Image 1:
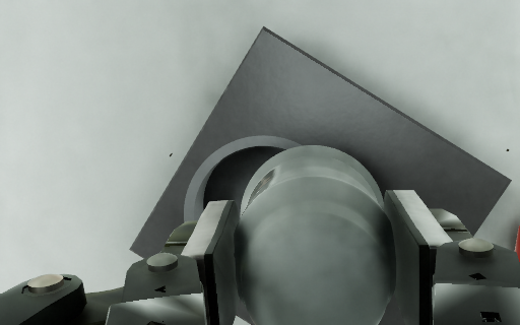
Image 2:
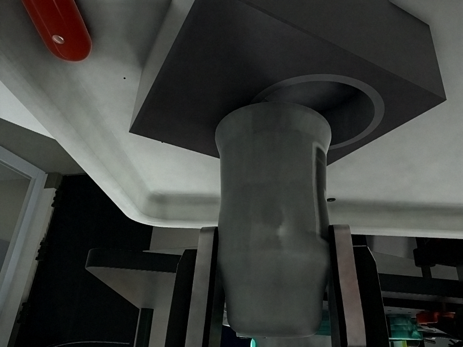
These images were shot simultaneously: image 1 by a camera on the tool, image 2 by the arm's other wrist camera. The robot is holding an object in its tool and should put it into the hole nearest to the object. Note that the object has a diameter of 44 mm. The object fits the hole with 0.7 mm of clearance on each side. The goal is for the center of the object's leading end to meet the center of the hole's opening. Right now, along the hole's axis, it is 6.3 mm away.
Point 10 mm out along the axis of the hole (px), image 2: x=313, y=141
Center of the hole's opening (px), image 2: x=312, y=119
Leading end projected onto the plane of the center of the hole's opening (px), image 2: x=272, y=121
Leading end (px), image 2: x=272, y=134
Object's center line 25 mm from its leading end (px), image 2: x=272, y=194
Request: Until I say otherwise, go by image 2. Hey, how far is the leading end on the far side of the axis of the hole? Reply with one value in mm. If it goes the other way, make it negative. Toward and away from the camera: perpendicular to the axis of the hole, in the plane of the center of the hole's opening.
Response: 0.3
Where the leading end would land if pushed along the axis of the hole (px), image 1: x=311, y=211
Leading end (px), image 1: x=311, y=215
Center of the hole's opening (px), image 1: x=263, y=216
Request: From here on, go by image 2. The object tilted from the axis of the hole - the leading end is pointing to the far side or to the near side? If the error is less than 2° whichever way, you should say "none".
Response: none
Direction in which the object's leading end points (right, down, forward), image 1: [0.08, -0.11, 0.99]
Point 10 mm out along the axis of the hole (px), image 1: x=261, y=222
